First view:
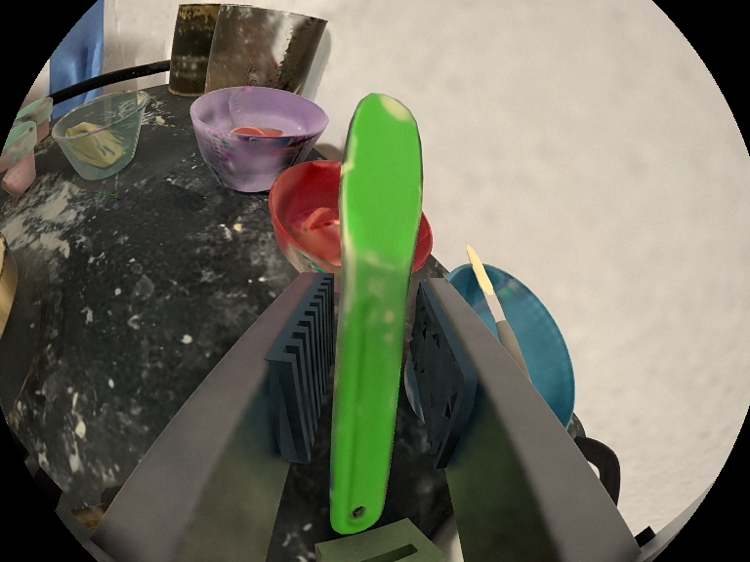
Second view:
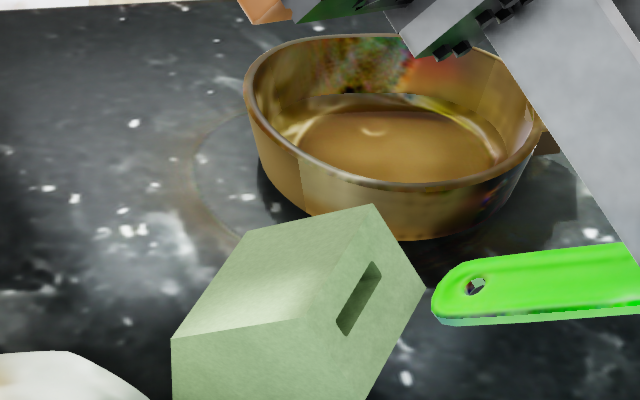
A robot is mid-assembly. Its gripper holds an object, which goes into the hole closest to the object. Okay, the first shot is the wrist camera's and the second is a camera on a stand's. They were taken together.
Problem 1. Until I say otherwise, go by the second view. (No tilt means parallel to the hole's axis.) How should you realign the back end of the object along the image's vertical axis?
Tilt it up

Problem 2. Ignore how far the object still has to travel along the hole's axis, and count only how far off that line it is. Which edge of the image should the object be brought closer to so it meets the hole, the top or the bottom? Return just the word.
top

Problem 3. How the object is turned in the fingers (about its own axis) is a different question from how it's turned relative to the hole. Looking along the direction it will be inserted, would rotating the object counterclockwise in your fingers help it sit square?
No

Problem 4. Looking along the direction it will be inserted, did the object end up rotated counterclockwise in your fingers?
Yes

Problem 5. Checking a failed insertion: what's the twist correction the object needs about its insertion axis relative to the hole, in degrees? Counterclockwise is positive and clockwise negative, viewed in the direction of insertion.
-5°

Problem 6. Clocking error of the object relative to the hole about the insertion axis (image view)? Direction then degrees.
CCW 5 deg

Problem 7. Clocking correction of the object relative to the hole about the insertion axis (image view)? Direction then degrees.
CW 5 deg

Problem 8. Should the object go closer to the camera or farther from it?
Closer

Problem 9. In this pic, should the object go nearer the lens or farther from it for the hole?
Nearer

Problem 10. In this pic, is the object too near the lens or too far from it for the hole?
Too far
